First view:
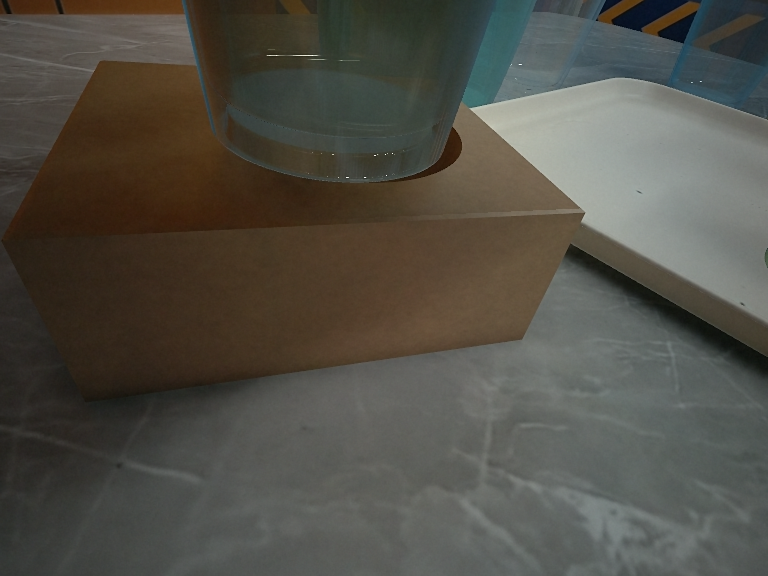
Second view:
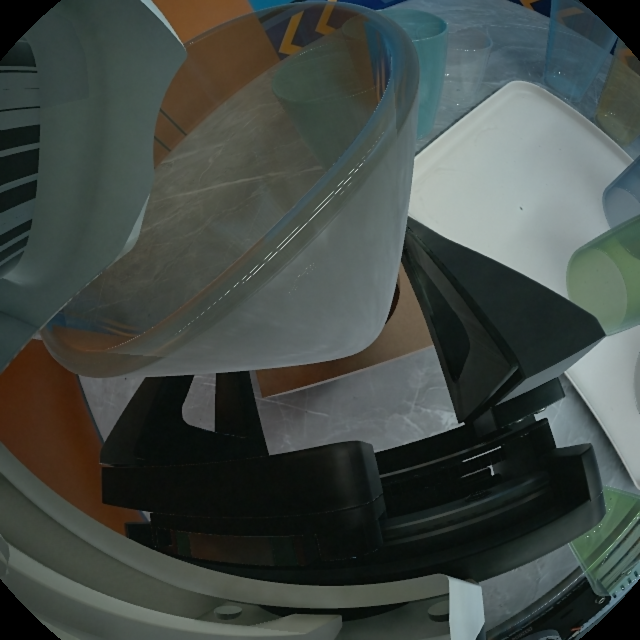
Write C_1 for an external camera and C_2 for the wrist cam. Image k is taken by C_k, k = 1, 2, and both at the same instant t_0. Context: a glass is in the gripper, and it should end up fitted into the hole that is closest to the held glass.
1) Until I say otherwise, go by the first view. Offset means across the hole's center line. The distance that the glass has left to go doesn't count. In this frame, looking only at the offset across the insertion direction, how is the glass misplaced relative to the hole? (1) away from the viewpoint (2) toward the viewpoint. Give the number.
2
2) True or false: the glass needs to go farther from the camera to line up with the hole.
True
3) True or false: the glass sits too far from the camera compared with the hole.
False
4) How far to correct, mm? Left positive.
-3.3 mm
